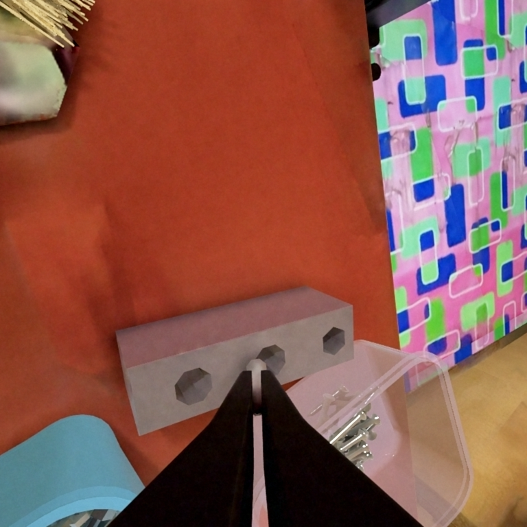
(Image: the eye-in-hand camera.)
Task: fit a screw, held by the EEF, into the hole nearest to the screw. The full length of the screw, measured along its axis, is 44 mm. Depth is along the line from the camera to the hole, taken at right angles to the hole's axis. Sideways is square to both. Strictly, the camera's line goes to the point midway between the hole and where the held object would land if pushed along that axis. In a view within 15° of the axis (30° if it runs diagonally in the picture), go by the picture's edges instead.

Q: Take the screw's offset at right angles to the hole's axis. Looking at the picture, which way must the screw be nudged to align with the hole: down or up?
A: Up
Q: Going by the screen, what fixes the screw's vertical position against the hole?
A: Bring it higher
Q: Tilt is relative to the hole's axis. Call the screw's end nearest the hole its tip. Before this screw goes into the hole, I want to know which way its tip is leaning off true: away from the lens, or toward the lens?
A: Away from the lens
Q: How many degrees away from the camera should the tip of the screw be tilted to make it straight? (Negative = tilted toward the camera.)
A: -26.6°
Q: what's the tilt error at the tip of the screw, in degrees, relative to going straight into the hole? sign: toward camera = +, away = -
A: -26.6°
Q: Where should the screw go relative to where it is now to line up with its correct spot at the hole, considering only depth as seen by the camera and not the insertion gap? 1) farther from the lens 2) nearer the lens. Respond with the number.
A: 1
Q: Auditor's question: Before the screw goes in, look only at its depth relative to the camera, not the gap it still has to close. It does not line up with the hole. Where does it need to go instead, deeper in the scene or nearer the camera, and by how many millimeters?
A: Deeper in the scene, 4.9 mm
